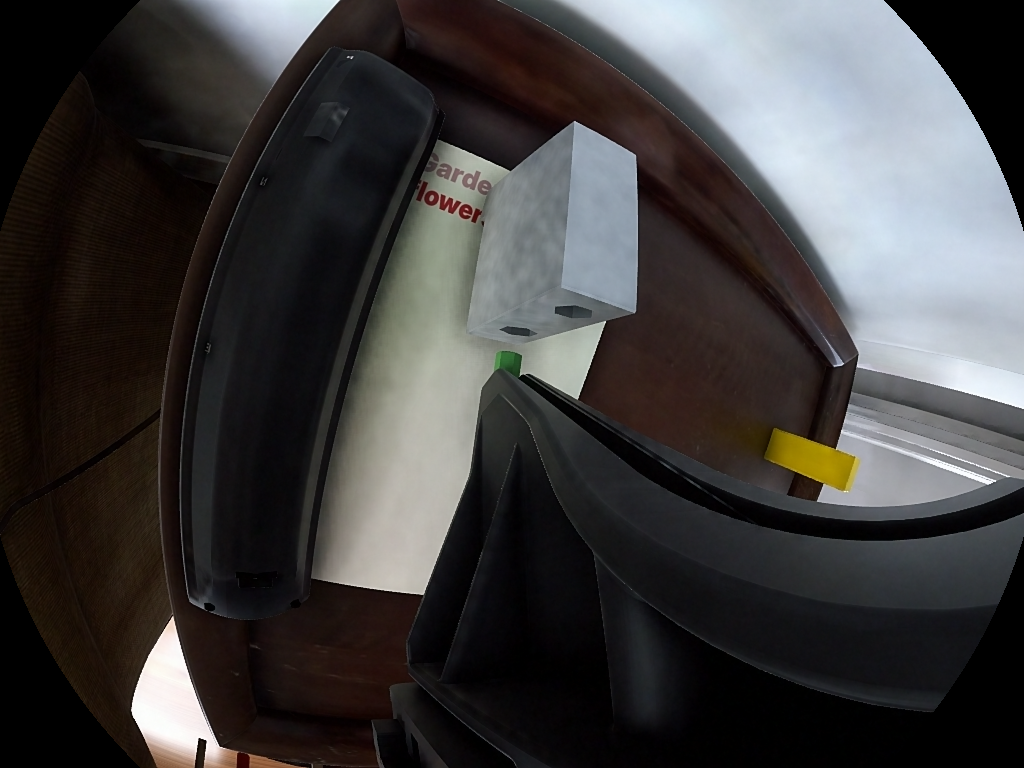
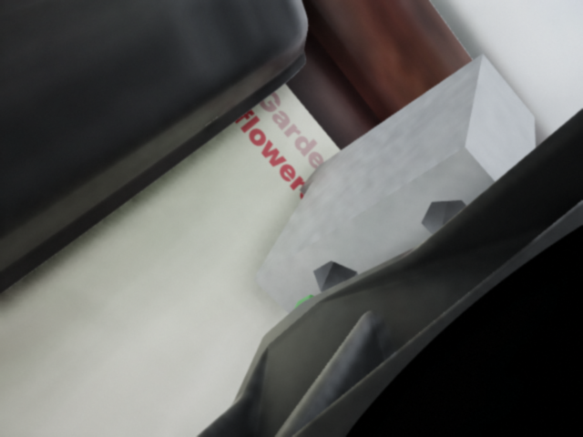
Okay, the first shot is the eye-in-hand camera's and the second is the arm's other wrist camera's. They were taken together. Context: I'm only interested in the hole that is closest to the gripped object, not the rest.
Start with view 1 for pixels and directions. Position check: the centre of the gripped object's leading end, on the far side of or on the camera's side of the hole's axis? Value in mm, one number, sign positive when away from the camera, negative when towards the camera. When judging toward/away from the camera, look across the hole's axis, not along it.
4
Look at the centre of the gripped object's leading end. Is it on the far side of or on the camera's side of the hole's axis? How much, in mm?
far side, 4 mm
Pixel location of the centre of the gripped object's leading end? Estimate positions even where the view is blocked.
[509, 353]
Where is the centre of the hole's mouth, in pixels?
[518, 331]
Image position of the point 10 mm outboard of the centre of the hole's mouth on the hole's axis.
[514, 365]
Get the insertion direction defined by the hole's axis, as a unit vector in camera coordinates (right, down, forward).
[0.13, -0.99, 0.09]
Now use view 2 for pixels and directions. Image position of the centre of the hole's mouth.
[338, 282]
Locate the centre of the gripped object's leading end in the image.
[315, 307]
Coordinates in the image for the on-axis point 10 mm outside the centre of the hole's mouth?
[324, 315]
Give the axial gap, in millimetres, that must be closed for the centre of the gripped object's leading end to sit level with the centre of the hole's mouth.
6 mm
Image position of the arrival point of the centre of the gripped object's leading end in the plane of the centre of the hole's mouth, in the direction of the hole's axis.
[324, 288]
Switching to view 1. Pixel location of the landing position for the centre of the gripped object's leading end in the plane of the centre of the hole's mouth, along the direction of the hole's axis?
[511, 333]
